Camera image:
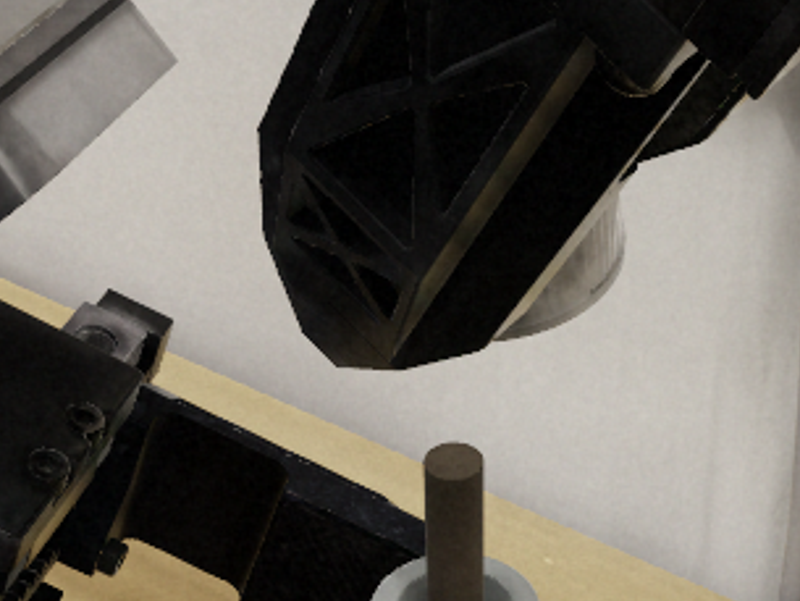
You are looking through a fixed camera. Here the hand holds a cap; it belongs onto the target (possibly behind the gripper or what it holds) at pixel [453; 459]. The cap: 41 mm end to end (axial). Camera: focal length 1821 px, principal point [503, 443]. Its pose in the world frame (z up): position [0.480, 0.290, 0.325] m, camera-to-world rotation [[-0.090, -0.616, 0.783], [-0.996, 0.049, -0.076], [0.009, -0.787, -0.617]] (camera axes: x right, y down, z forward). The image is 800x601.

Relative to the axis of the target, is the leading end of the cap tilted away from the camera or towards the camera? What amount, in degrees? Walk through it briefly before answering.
If it were straight, the cap would be seen about 58° from end-on
It's seen about 51° from end-on
Its upper end leans 58 - 51 = 7° towards the camera, so its leading end points away from the camera
Final answer: 7° away

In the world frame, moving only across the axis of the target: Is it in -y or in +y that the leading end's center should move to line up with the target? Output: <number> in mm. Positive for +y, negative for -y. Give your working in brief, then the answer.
Move right ≈ -4.0 mm, along [-0.07, -1.00, 0.00]
Move away from the camera ≈ 2.5 mm, along [1.00, -0.07, 0.00]
y: -4.0 × -1.0 + 2.5 × -0.07 = 3.8 mm
Final answer: 3.8

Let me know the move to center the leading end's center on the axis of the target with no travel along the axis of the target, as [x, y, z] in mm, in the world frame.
[2.8, 3.8, 0.0]

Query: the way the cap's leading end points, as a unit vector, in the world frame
[0.11, -0.10, -0.99]

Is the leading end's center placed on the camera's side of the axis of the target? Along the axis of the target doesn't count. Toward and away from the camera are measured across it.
yes

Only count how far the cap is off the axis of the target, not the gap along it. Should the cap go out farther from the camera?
Yes

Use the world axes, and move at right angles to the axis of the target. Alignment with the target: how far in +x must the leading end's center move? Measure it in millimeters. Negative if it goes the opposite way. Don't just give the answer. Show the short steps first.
Move right ≈ -4.0 mm, along [-0.07, -1.00, 0.00]
Move away from the camera ≈ 2.5 mm, along [1.00, -0.07, 0.00]
x: -4.0 × -0.07 + 2.5 × 1.0 = 2.8 mm
Final answer: 2.8

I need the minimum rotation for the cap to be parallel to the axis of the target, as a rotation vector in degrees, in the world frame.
[6, 6, 0]

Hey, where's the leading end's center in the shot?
[490, 253]

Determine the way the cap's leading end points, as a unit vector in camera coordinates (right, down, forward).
[0.08, 0.71, 0.70]

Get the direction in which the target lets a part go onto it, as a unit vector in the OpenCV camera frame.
[-0.01, 0.79, 0.62]

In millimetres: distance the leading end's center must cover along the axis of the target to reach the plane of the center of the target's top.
29.2 mm

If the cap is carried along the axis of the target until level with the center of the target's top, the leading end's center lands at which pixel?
[489, 473]

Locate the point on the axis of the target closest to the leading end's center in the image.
[451, 240]
